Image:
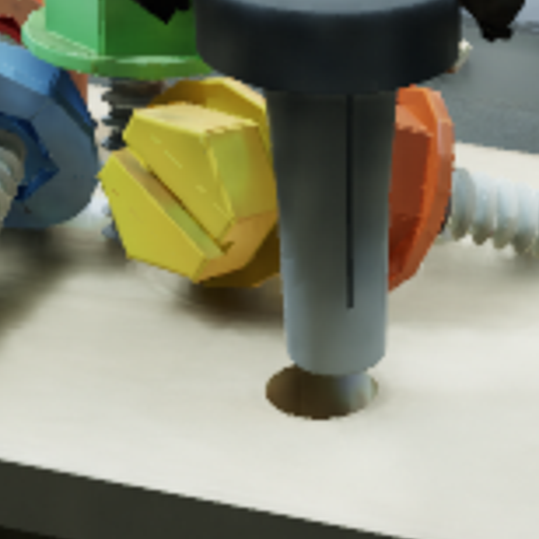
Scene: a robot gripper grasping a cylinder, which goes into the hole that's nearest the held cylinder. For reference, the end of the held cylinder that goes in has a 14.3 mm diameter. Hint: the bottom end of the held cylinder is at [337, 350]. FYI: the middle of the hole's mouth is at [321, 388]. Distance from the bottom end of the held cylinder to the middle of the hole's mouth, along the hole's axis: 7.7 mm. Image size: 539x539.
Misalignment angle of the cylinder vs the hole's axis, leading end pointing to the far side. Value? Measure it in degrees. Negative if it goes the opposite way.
1
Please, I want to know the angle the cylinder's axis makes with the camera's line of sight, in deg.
58°
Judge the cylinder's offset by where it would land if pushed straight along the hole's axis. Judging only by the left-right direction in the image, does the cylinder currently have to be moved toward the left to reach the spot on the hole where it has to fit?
Yes
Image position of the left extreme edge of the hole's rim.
[264, 389]
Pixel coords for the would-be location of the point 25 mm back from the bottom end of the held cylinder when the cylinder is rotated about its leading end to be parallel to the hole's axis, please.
[335, 189]
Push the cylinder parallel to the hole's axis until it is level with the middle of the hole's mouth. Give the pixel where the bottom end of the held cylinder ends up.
[337, 395]
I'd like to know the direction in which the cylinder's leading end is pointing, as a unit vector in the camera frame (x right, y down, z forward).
[-0.07, 0.84, 0.54]
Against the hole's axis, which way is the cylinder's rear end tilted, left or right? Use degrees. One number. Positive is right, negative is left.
-1
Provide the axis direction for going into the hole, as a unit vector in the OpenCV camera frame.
[-0.08, 0.85, 0.52]
